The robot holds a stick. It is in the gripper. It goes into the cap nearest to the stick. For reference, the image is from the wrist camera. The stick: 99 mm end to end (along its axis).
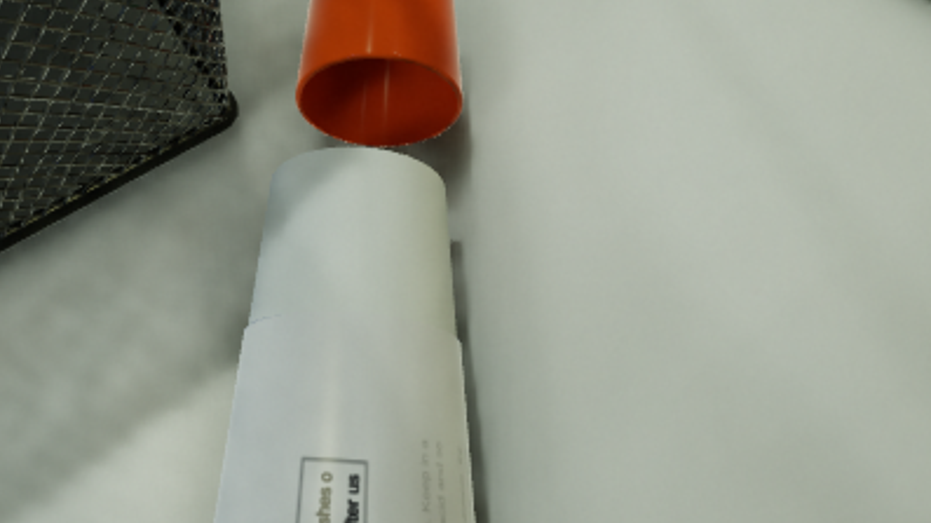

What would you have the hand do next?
Shift the stick 2.6 mm right and 1.7 mm away from the camera. Then slide it straight in.
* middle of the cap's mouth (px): (378, 106)
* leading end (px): (357, 191)
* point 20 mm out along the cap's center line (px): (373, 227)
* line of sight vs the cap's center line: 57°
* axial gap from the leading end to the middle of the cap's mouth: 15.6 mm
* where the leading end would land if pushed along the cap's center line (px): (362, 99)
